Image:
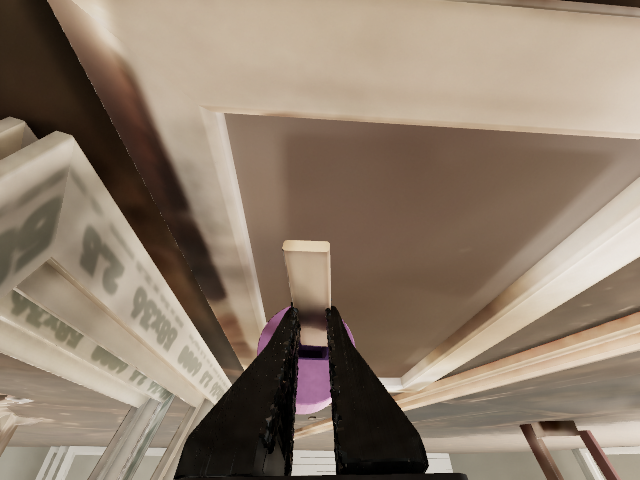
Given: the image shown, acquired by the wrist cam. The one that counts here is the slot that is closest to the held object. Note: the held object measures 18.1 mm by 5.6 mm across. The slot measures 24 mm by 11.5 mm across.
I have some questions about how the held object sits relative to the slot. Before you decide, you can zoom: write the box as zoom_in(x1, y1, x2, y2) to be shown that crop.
zoom_in(250, 260, 380, 390)
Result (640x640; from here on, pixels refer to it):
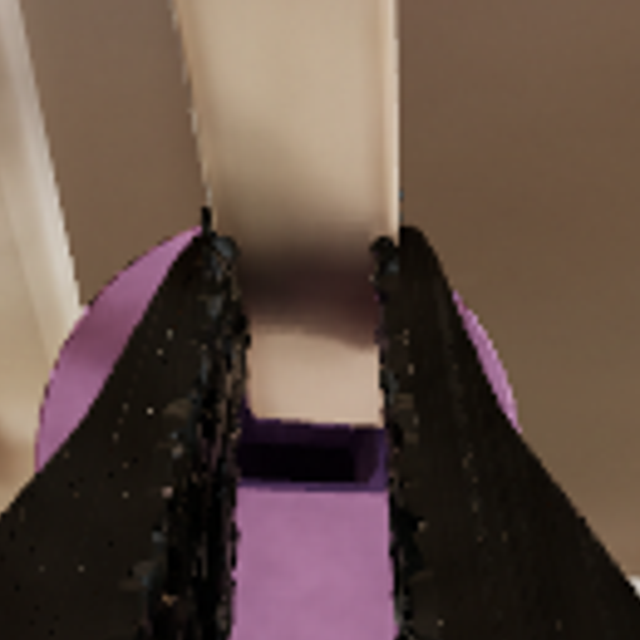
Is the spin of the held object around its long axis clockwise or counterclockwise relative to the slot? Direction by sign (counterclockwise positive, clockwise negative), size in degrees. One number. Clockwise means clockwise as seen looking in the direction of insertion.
-5
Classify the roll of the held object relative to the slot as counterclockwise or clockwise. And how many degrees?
clockwise, 5 deg
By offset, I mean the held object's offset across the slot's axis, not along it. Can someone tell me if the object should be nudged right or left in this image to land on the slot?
It should be nudged left.
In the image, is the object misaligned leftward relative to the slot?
No
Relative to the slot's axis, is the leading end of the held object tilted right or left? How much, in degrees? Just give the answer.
right, 10 deg
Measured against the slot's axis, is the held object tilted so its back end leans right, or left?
left
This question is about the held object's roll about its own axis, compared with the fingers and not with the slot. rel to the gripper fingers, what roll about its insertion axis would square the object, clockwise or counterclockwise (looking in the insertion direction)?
counterclockwise
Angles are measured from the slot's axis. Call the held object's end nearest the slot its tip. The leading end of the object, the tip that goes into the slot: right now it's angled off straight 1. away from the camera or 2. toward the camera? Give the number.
2
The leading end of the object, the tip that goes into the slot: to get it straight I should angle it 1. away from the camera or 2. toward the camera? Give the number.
1
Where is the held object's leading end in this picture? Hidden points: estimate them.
[325, 399]
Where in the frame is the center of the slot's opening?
[282, 433]
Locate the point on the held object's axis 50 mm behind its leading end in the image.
[300, 157]
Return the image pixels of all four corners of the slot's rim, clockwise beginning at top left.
[190, 383], [376, 392], [377, 485], [183, 477]
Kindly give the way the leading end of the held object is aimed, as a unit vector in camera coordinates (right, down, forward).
[0.04, 0.71, 0.70]
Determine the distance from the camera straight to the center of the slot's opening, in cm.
18.5 cm
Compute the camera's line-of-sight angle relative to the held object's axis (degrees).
25 deg
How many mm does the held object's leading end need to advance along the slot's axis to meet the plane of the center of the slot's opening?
11.7 mm
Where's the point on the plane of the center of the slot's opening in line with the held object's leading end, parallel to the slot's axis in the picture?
[316, 431]
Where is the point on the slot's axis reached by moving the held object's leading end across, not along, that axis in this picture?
[290, 401]
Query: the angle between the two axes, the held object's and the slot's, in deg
11 deg
